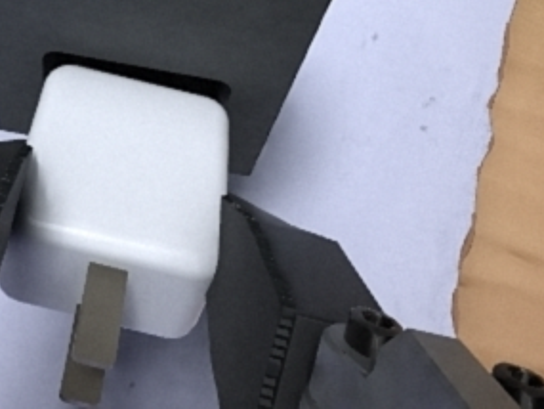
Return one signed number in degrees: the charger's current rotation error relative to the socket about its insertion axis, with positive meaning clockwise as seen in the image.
5.0
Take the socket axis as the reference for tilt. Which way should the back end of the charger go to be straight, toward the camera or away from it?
Away from the camera, by 14.6°.
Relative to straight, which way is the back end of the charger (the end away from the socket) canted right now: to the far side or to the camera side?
Camera side
